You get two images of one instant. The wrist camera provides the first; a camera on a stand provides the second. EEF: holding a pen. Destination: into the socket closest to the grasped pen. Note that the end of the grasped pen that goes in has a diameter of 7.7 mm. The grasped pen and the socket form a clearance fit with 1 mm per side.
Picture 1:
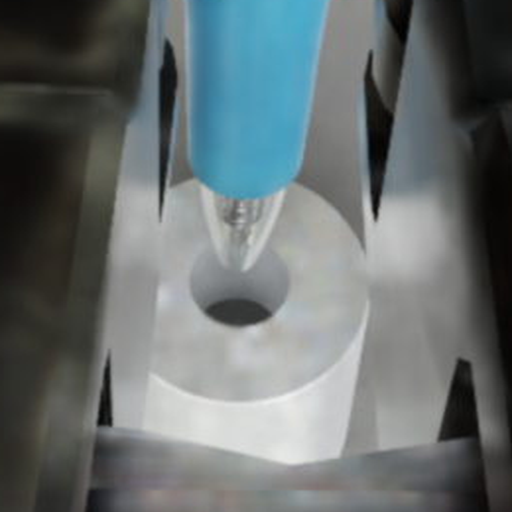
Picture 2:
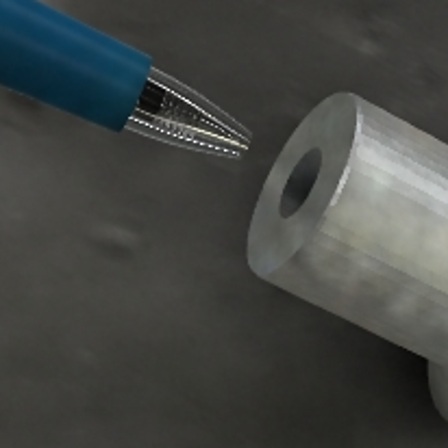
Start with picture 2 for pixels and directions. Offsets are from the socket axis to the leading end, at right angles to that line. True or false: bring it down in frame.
True
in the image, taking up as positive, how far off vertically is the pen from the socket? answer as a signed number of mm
+1.0 mm
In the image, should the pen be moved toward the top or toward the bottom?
Bottom
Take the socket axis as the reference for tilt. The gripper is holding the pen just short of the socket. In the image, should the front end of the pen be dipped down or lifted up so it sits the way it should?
down
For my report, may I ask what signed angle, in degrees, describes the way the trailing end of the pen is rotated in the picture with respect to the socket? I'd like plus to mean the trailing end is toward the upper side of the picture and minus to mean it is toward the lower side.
-3°
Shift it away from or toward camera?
Away
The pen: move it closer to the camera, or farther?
Farther
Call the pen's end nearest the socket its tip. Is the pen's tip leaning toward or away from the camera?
It's leaning toward the camera.
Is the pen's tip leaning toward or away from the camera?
It's leaning toward the camera.
